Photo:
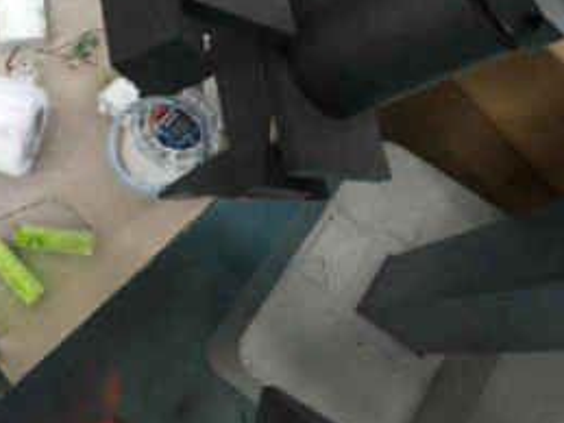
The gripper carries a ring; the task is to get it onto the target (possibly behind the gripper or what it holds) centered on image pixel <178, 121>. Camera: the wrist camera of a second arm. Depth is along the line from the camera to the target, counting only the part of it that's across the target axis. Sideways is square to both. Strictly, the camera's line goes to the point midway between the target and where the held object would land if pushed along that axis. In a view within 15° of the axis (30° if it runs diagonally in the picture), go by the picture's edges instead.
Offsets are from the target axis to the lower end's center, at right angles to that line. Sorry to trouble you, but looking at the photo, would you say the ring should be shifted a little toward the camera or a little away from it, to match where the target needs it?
away

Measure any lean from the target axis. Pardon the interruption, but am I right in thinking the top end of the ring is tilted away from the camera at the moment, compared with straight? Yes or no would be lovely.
No

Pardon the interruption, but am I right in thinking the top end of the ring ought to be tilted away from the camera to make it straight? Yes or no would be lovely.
Yes

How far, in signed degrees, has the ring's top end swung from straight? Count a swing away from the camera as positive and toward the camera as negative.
-7°

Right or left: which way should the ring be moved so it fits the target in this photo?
right

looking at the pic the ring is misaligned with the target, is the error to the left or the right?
to the left

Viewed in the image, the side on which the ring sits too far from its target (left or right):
Left
